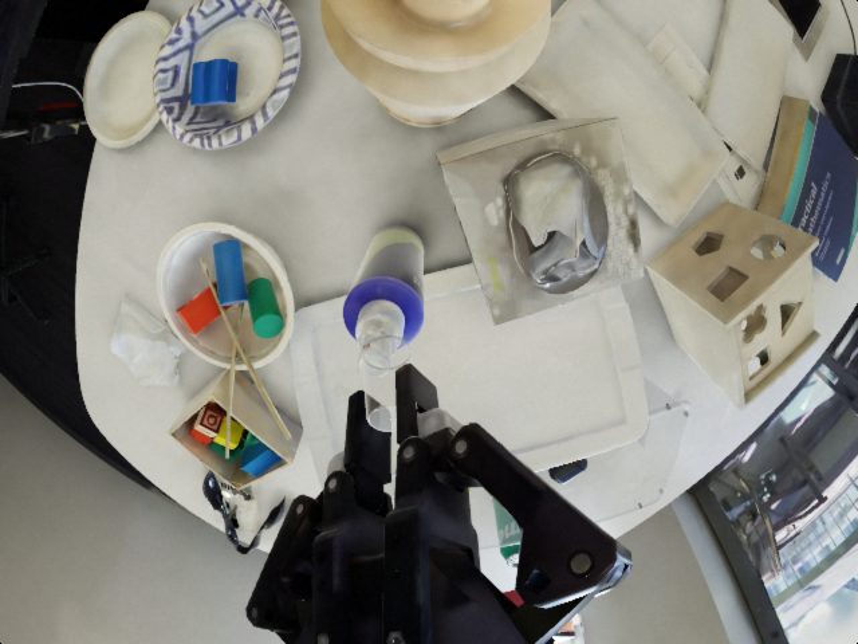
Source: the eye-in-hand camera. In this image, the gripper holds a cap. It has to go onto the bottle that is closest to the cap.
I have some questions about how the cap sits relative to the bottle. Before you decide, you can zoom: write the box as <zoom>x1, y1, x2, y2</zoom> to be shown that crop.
<zoom>290, 260, 470, 440</zoom>
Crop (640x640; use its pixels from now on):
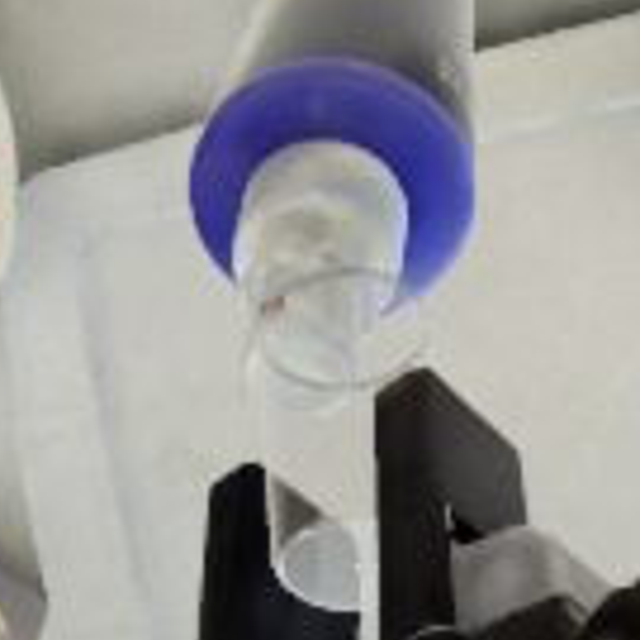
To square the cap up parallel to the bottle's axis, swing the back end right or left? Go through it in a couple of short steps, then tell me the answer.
Leading end at (344,331)
30 mm back along its center line: (361,517)
If it were straight, that would be at (322,476)
The difference has a component of 46.3 px right
At about 8.71 px/mm, that's 46.3 / 8.71 = 5.3 mm
Its back end leans asin(5.3 / 30) = 10° that way, so its leading end points left
=> Left
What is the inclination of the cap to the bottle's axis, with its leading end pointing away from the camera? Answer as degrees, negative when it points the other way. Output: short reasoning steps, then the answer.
Leading end at (344,331)
30 mm back along its center line: (361,517)
If it were straight, that would be at (322,476)
The difference has a component of 39.8 px farther from the camera
At about 6.6 px/mm, that's 39.8 / 6.6 = 6.0 mm
Its back end leans asin(6.0 / 30) = 12° that way, so its leading end points closer to the camera
=> -12
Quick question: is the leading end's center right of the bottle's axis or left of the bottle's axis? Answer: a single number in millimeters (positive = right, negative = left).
5.2
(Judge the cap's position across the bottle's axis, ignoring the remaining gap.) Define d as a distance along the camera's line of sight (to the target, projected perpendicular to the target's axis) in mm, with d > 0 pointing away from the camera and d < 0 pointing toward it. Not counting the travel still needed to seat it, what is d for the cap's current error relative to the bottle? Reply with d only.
-11.9
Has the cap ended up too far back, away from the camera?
No
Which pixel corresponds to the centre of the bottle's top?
(296,376)
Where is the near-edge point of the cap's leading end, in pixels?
(359,267)
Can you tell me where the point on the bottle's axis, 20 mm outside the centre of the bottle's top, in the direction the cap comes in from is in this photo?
(279,467)
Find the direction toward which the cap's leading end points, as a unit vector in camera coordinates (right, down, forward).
[-0.14, -0.66, 0.74]
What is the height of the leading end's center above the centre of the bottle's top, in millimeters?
4.5 mm
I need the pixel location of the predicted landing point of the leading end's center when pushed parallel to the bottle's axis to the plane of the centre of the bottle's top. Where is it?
(346,312)
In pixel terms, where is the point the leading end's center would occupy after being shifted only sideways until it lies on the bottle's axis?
(293,395)
